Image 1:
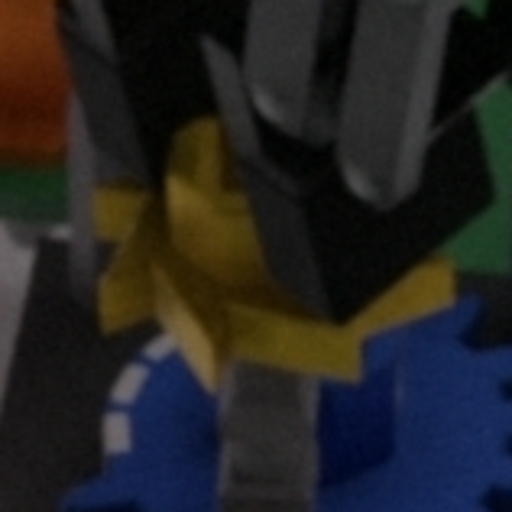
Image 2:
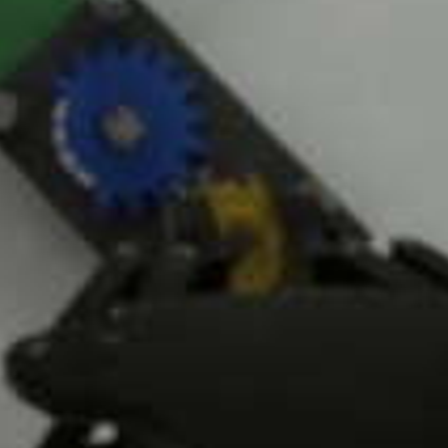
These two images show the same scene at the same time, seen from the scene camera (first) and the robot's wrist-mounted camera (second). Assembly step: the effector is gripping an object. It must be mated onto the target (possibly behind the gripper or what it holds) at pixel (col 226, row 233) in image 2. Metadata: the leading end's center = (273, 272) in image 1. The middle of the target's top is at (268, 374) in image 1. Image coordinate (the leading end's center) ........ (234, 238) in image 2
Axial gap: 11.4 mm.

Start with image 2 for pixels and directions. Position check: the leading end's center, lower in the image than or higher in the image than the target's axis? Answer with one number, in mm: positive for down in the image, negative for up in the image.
-0.4
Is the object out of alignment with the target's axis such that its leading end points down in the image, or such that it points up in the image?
up
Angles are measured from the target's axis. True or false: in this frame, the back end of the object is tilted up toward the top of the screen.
False
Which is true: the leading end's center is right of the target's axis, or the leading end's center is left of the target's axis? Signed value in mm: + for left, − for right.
-0.1
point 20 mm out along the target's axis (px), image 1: (269, 194)
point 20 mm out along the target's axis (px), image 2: (240, 246)
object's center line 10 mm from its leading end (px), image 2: (242, 248)
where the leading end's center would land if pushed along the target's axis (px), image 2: (226, 231)
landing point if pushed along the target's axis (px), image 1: (272, 373)
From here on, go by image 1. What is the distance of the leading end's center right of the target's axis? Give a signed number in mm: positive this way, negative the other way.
0.4
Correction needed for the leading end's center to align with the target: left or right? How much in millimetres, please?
left, 0.4 mm
